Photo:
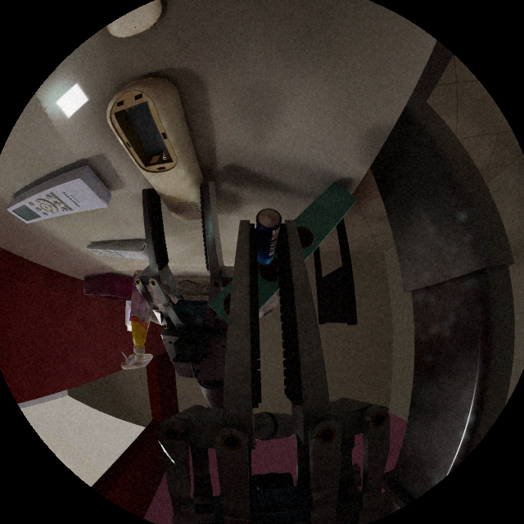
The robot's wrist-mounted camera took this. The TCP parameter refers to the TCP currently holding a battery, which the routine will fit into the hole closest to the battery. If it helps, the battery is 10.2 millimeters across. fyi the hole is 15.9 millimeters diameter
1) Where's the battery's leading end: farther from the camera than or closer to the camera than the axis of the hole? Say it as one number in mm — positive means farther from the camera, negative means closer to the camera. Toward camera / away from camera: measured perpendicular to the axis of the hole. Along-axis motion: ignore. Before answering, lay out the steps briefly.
Leading end at [264, 256], hole at [271, 269]
Gap along the axis ≈ 15.8 mm
Pushed straight in, it lands at [263, 264]
Its miss has a component of 3.4 px farther from the camera
Scale that way ≈ 1.43 px/mm
Offset = 3.4 / 1.43 = 2.4 mm
Answer: 2.4
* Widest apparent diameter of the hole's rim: 24 px
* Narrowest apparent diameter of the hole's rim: 23 px
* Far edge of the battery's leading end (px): [266, 248]
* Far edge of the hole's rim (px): [273, 257]
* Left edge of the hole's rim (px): [259, 266]
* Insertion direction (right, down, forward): [-0.03, 0.28, 0.96]
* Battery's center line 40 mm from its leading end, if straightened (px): [268, 226]
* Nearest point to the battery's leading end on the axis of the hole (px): [273, 262]
